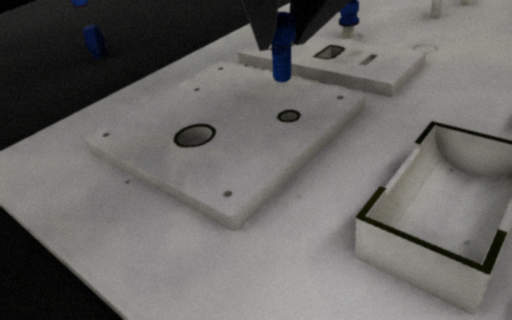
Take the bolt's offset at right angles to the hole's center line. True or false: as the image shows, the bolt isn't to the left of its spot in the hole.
False
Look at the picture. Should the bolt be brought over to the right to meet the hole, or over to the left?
right
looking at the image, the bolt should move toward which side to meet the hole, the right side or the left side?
the right side
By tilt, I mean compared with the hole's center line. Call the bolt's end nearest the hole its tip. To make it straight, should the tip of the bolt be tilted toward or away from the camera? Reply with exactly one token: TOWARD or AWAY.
TOWARD
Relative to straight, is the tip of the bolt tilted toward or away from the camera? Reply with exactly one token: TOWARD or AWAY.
AWAY
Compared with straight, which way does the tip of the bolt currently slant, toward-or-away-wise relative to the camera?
Away from the camera
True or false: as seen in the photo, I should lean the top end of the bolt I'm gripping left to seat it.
True
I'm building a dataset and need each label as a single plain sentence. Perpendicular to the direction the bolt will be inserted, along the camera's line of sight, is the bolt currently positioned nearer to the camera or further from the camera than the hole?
It is positioned nearer to the camera.
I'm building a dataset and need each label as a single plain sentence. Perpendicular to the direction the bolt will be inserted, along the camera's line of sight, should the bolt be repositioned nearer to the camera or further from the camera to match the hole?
It should be repositioned further from the camera.
